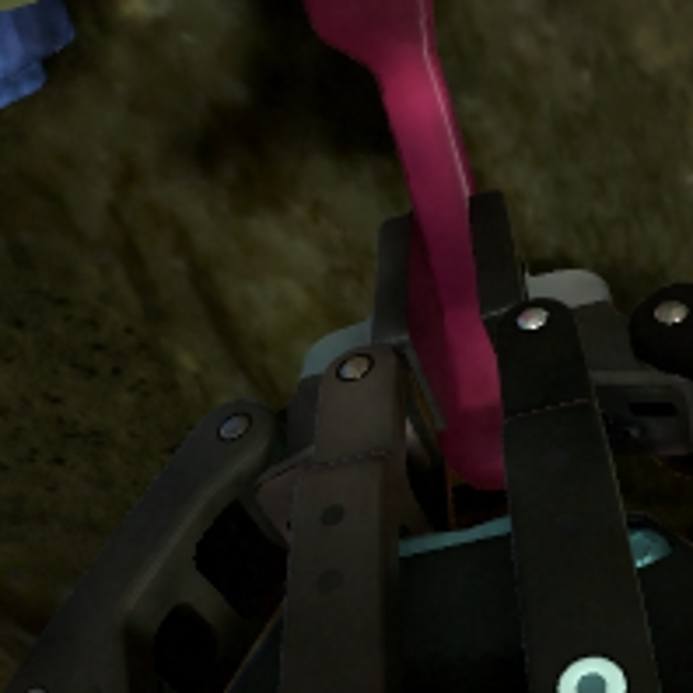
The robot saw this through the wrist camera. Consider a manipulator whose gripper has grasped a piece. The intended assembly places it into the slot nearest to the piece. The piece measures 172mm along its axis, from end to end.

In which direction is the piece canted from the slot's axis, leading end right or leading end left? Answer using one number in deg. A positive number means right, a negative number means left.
1

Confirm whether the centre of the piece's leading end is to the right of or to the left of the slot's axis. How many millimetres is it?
9.6 mm right

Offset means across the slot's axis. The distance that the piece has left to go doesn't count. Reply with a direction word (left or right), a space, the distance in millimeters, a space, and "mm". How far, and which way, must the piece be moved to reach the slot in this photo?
left 9.6 mm

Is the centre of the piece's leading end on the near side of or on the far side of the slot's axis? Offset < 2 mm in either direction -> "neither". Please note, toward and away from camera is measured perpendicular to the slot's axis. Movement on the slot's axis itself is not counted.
near side

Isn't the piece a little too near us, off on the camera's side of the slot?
Yes
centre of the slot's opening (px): x=463, y=498
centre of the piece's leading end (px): x=504, y=488
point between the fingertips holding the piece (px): x=456, y=248
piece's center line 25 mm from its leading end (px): x=481, y=397
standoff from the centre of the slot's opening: 3.6 mm
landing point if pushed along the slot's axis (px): x=506, y=500
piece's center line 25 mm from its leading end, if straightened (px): x=483, y=396
